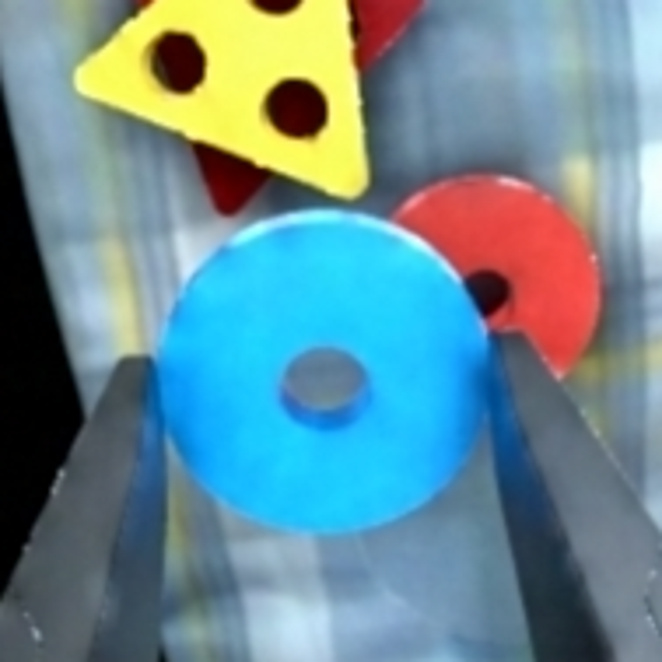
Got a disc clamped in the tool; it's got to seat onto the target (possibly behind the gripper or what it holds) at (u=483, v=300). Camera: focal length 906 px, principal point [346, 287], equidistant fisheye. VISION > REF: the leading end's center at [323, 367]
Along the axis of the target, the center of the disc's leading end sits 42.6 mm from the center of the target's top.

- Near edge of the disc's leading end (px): [290, 213]
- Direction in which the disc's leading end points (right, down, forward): [-0.05, -0.28, 0.96]
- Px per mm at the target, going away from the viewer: 5.2
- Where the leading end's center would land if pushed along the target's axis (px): [332, 282]

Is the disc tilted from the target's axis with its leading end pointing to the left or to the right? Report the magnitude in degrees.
3 deg left

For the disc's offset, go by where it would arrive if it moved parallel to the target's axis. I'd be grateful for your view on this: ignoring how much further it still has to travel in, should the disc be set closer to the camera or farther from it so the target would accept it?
farther
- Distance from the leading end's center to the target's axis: 27.9 mm
